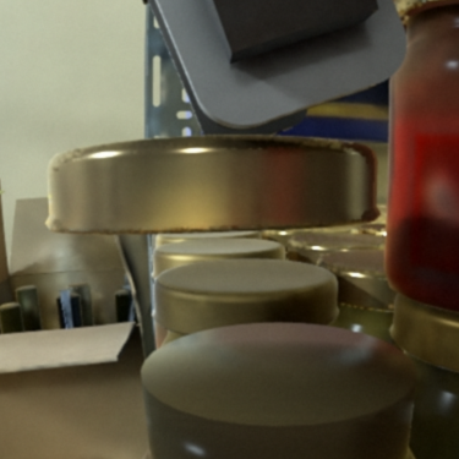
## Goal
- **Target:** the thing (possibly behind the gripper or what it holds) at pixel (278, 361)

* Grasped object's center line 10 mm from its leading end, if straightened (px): (212, 151)
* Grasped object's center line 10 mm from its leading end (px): (212, 151)
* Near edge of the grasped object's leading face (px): (198, 233)
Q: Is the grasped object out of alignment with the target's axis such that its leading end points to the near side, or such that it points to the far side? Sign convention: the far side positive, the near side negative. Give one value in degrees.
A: 0
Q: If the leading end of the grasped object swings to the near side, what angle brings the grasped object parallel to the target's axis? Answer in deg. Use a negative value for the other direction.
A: 0
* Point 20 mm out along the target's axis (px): (278, 233)
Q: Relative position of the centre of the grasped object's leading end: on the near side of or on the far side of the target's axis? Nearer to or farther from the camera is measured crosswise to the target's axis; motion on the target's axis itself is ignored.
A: Far side
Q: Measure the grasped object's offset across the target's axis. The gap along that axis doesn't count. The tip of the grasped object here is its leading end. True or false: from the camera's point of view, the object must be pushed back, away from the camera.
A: False
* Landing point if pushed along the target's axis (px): (217, 352)
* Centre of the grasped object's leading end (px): (213, 215)
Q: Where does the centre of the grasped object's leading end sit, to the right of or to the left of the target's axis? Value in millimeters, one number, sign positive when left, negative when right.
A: 9.9
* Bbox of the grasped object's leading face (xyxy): [46, 205, 380, 235]
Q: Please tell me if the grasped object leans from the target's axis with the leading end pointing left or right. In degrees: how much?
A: 0°
